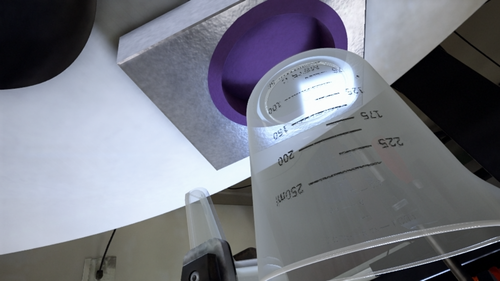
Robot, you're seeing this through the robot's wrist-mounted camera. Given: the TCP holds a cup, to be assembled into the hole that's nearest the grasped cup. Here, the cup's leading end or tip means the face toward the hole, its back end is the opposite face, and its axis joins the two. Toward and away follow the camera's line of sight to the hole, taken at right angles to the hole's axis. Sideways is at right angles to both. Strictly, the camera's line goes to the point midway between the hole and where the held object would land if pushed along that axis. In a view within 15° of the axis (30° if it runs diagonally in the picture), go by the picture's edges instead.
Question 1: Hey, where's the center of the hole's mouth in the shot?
(279, 75)

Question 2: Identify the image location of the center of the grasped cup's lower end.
(305, 96)

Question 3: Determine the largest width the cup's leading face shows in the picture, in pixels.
119

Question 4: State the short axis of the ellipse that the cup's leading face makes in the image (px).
77

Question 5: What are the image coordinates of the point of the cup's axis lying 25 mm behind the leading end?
(319, 131)

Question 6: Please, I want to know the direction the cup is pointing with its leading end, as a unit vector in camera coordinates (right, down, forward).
[-0.15, -0.79, 0.59]

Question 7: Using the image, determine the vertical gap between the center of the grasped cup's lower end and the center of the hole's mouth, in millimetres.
26.4

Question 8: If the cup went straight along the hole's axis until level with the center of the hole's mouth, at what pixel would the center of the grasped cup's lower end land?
(287, 70)

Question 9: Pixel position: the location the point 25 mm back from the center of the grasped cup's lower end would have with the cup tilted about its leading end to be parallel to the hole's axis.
(326, 128)

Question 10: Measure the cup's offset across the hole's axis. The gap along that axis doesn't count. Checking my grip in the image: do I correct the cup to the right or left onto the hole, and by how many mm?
Left, 5.7 mm
